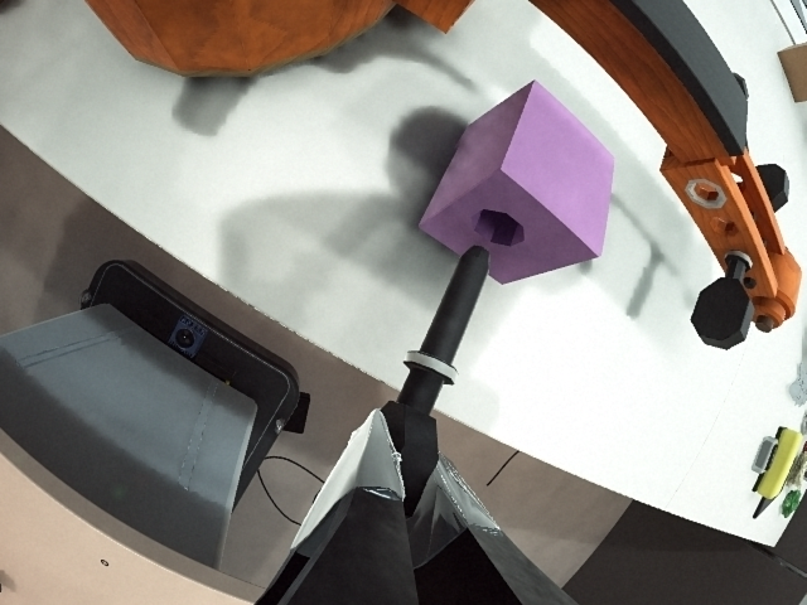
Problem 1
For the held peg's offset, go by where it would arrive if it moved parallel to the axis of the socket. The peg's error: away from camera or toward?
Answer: Away from the camera.

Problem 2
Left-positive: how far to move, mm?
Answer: -2 mm

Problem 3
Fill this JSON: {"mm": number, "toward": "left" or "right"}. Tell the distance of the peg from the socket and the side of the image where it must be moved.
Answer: {"mm": 2, "toward": "right"}
